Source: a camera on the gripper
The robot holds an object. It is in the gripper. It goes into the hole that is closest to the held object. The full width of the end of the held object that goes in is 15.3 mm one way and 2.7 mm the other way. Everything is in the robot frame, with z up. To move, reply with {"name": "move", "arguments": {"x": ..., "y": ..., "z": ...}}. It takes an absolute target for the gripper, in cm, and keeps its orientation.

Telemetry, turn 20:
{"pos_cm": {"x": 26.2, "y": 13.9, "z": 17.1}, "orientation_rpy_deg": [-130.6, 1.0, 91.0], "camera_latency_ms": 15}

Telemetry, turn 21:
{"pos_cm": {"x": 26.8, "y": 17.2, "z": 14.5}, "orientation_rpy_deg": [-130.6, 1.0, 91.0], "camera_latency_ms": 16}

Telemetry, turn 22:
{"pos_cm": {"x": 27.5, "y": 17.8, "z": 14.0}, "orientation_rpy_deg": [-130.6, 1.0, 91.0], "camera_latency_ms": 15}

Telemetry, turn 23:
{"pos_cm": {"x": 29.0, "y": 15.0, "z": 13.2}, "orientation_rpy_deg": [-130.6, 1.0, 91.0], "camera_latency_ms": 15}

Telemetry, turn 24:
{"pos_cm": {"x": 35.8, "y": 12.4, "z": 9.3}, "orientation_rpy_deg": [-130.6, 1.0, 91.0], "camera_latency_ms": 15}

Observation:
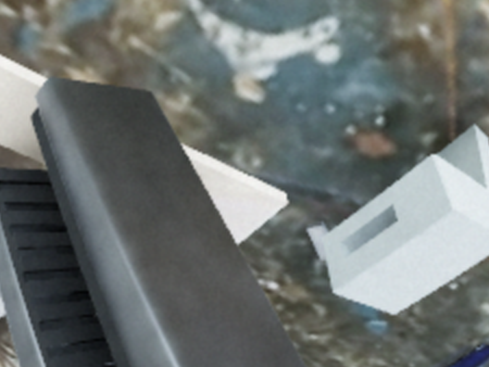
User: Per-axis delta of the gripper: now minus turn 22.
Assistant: {"x": 8.3, "y": -5.4, "z": -4.7}
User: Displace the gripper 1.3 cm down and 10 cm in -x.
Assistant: {"name": "move", "arguments": {"x": 25.8, "y": 12.4, "z": 8.0}}
